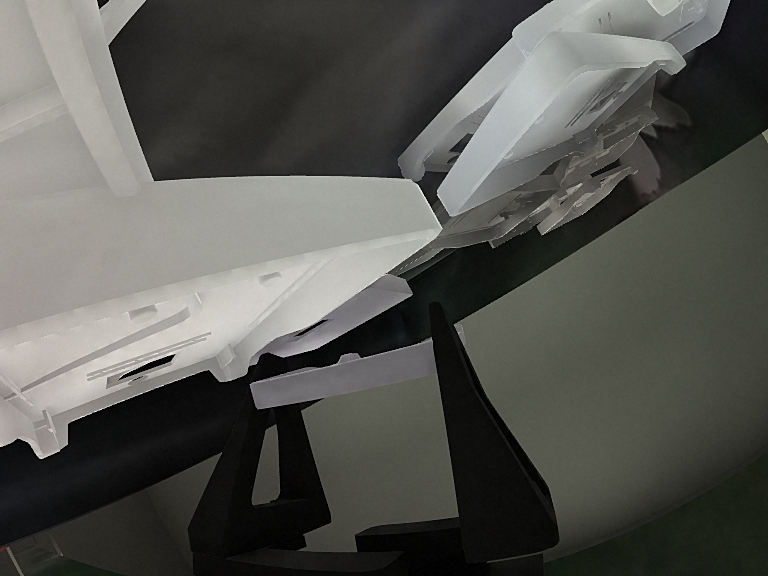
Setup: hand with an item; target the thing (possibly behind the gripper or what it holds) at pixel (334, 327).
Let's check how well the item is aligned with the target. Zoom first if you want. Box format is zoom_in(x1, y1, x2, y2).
zoom_in(80, 116, 540, 576)
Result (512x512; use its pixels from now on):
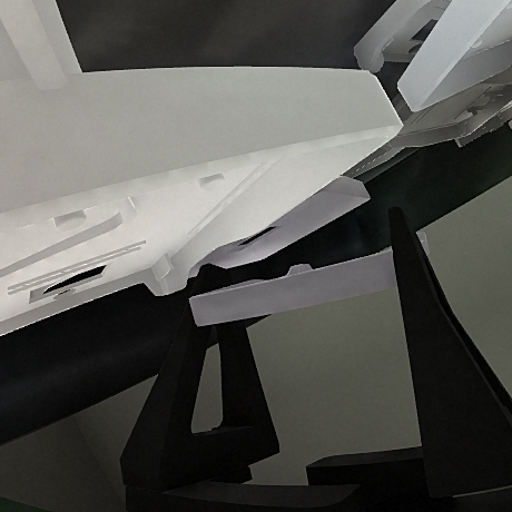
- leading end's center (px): (325, 260)
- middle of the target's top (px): (283, 235)
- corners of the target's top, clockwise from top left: (159, 285), (322, 189), (372, 198), (262, 260)
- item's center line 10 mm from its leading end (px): (332, 285)
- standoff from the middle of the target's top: 17.4 mm
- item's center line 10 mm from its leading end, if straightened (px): (338, 283)
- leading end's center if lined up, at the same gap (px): (302, 273)
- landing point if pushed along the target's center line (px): (304, 219)
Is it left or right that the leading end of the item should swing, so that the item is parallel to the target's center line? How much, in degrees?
left, 12.6 deg
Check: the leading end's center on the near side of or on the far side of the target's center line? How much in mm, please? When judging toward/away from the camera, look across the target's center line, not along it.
Can't tell exactly from this view: probably between 19.0 mm to the near side and 3.0 mm to the near side. A closer look or another angle would help.
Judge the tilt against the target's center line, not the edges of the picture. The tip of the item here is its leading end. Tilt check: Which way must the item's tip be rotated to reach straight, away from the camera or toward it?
The tip must be rotated 3.5° away from the camera.
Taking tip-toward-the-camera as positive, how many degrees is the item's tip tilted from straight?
3.5 degrees
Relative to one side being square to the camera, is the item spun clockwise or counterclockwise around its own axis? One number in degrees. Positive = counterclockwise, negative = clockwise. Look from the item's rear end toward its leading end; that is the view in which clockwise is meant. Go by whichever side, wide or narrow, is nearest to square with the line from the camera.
+20.6
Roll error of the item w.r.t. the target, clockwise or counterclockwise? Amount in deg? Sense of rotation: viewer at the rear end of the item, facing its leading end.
counterclockwise, 3.3 deg
